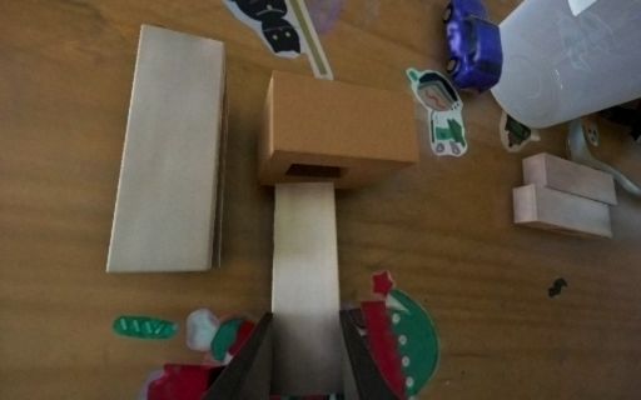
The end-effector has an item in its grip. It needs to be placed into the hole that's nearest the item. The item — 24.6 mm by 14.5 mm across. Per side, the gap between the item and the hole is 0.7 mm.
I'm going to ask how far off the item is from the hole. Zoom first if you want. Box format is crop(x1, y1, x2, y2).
crop(140, 80, 460, 400)
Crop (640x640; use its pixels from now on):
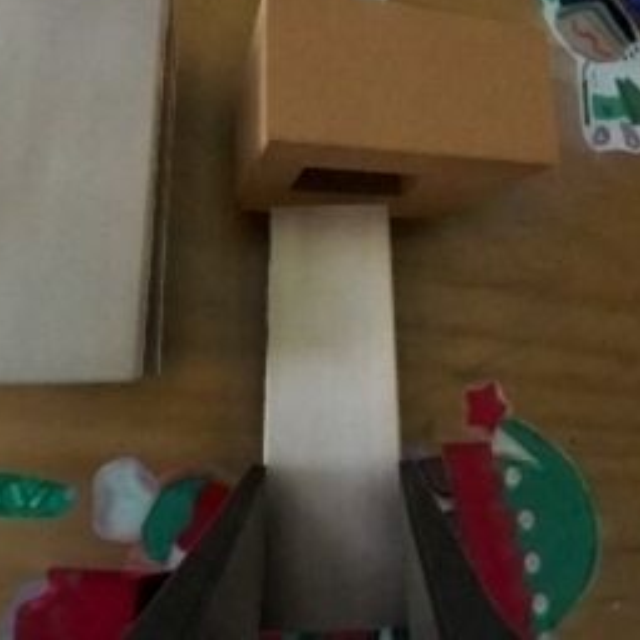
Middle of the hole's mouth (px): (357, 183)
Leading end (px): (330, 216)
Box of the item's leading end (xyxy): [269, 202, 388, 229]
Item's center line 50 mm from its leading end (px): (333, 461)
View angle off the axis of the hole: 73 deg
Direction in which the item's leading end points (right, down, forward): [-0.03, -0.94, 0.34]
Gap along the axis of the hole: 5 mm
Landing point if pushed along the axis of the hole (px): (329, 195)
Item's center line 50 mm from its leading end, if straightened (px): (336, 456)
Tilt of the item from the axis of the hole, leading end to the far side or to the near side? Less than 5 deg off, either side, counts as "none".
Far side
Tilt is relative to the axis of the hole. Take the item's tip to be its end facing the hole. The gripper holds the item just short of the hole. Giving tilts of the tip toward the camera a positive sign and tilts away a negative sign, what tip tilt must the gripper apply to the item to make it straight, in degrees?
+9°
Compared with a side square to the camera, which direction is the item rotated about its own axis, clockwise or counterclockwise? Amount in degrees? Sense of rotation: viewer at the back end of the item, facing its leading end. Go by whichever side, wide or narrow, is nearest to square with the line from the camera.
Counterclockwise, 1 deg
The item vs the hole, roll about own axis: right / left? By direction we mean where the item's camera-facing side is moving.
Left
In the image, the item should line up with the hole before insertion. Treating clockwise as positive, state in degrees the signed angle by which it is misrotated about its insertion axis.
-17°
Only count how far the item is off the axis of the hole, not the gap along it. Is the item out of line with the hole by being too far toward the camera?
No
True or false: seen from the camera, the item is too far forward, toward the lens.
False
